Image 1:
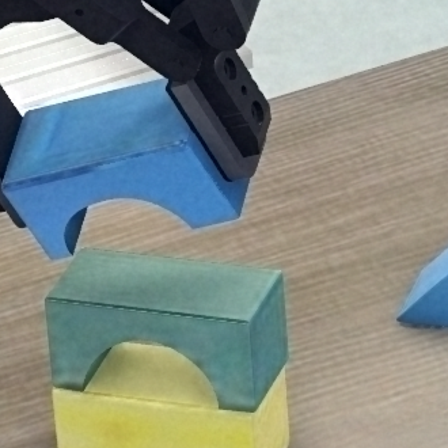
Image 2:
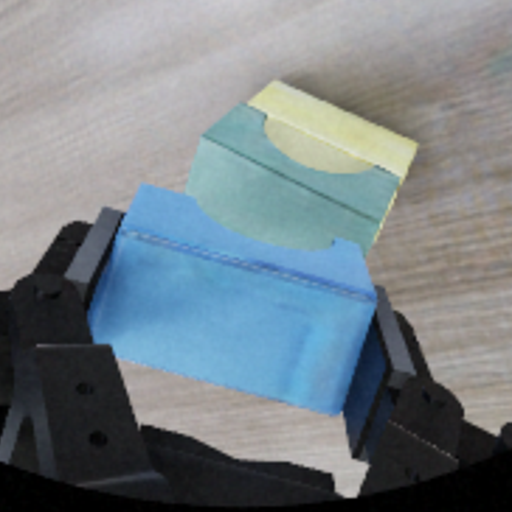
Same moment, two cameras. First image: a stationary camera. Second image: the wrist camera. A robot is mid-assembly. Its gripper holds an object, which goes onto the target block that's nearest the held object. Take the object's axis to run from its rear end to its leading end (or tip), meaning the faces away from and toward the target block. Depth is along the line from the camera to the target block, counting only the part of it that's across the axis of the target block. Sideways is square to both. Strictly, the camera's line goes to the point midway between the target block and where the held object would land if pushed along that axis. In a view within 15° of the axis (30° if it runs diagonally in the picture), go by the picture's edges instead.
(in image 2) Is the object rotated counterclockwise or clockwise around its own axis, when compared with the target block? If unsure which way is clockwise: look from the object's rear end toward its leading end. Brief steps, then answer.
Across its leading end, its midline runs from [124, 234] to [342, 295]
Matched to the target block, that would run from [125, 231] to [341, 298]
So it's rolled about 2° counterclockwise
So: counterclockwise
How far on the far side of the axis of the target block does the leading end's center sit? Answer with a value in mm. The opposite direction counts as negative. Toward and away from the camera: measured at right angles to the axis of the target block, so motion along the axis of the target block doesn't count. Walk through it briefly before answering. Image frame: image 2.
Image 2: leading end at [235, 265], target block at [272, 215]
Image 1: leading end at [155, 200], target block at [163, 283]
Let g be the gap along the axis, d the offset away from image 2's camera, and s the offset to the right in image 2
s ≈ 0.2 mm
In image 2 it looks 16.4 mm out along the axis: 0.62 g + 0.79 d = 16.4
In image 1 it looks 23.0 mm out along the axis: 0.86 g + 0.41 d + 0.3 s = 23.0
Solving: g = 26.8 mm, d = -0.3 mm
So: -0.3
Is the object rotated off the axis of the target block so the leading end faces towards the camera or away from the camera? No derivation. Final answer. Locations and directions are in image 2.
away
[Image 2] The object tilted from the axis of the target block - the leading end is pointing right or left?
left
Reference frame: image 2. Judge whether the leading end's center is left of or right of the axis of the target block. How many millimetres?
right, 0.2 mm
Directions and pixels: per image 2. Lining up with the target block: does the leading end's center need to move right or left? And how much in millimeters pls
left, 0.2 mm
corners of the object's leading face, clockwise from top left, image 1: [75, 182], [262, 138], [240, 219], [50, 261]
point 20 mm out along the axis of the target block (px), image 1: [158, 221]
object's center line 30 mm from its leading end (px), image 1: [102, 127]
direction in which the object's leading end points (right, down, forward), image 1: [0.49, 0.66, 0.57]
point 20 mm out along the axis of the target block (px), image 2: [244, 251]
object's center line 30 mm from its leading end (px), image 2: [233, 324]
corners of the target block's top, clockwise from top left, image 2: [198, 132], [381, 222], [347, 300], [177, 208]
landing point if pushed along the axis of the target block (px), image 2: [273, 215]
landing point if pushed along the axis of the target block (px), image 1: [162, 283]
